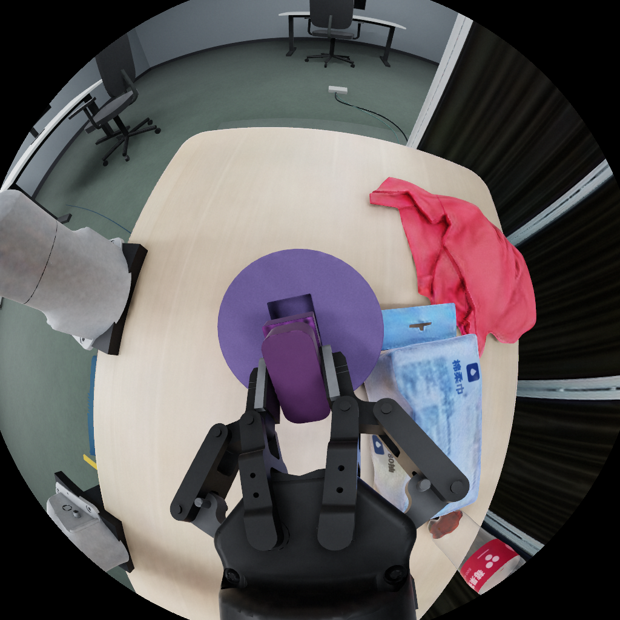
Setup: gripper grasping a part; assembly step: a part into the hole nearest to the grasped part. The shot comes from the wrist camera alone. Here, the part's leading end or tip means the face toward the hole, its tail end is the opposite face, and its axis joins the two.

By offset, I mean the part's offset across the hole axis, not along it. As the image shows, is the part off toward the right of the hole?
Yes

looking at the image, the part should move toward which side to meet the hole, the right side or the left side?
the left side

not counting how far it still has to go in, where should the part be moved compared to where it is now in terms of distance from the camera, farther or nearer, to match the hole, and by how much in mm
nearer, 3 mm

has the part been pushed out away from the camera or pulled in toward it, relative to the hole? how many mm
pushed out away from the camera, 3 mm

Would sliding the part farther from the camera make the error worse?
Yes
